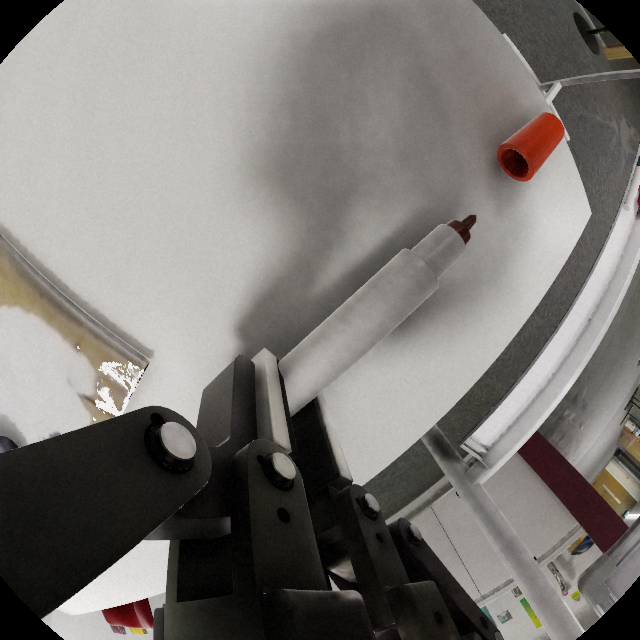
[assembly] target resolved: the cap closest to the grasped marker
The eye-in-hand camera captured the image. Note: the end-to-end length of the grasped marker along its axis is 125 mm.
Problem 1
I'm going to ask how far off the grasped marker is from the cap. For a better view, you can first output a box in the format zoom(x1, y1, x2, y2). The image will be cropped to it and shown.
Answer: zoom(410, 100, 580, 270)
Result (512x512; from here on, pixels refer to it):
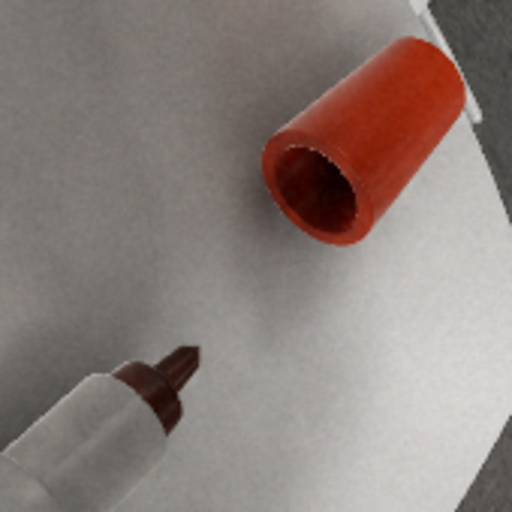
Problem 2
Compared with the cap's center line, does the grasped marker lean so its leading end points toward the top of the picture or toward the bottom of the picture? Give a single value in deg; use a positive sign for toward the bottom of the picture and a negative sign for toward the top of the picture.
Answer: 0
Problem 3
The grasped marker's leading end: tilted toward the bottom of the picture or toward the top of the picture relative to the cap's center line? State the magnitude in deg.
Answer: 0°
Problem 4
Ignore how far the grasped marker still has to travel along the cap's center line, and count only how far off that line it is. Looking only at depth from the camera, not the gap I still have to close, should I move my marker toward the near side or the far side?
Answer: Toward the far side.
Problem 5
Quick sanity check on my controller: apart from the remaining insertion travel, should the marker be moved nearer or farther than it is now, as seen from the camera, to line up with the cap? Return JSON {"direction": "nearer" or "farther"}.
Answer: {"direction": "farther"}
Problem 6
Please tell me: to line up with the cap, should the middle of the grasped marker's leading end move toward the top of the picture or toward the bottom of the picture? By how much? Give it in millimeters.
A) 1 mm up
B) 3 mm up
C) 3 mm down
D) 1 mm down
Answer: B
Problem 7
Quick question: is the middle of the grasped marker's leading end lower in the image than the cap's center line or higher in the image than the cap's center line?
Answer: Lower
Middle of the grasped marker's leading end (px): (200, 345)
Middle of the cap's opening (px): (314, 191)
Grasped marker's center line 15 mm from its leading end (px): (109, 433)
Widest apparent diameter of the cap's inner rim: 101 px
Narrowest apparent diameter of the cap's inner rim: 61 px
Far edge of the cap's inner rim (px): (293, 212)
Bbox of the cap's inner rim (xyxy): [273, 148, 355, 233]
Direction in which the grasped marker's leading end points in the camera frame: [0.73, -0.67, -0.12]
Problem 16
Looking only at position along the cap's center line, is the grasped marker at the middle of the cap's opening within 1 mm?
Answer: No
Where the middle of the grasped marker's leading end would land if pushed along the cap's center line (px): (344, 198)
